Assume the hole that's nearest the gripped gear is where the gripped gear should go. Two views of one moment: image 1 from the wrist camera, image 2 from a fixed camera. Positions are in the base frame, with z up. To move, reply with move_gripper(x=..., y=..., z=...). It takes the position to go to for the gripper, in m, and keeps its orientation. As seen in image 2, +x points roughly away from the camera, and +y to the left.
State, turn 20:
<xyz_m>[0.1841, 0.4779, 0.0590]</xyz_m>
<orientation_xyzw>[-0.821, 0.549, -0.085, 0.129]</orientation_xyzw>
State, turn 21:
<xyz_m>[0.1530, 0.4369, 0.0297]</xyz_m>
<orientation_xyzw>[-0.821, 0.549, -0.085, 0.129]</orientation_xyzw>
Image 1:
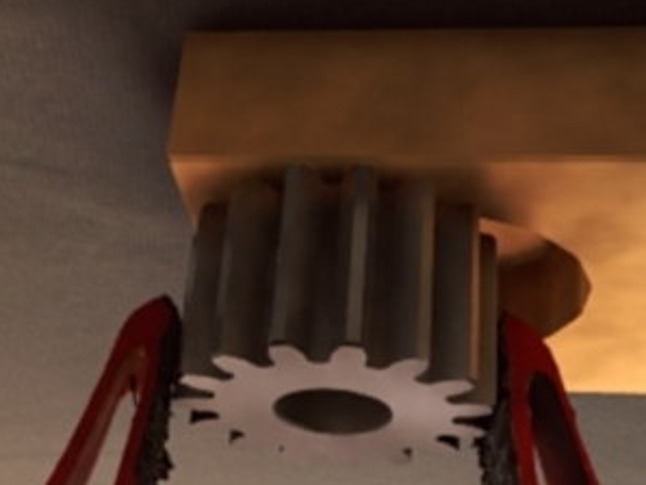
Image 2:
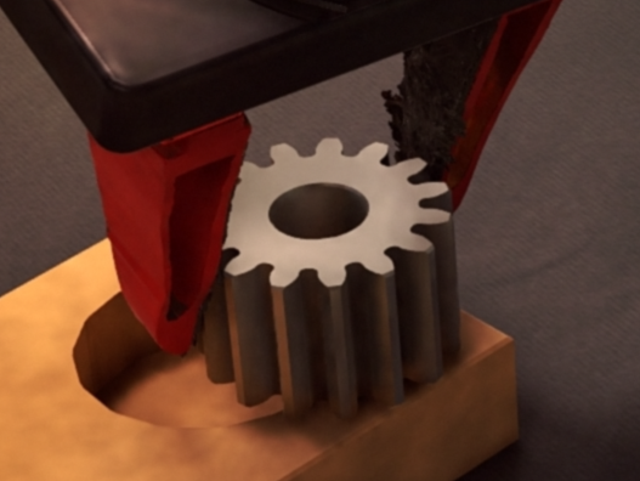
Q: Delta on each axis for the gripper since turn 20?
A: [-0.0311, -0.0410, -0.0293]
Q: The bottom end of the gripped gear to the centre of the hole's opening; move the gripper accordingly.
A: move_gripper(x=0.1580, y=0.4561, z=0.0291)
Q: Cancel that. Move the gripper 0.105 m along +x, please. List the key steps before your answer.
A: Now at [0.1530, 0.4369, 0.0297]
Move by [0.1050, 0.0000, 0.0000]
x: 0.1530 + 0.1050 = 0.2580
y: 0.4369 + 0.0000 = 0.4369
z: 0.0297 + 0.0000 = 0.0297
Answer: move_gripper(x=0.2580, y=0.4369, z=0.0297)
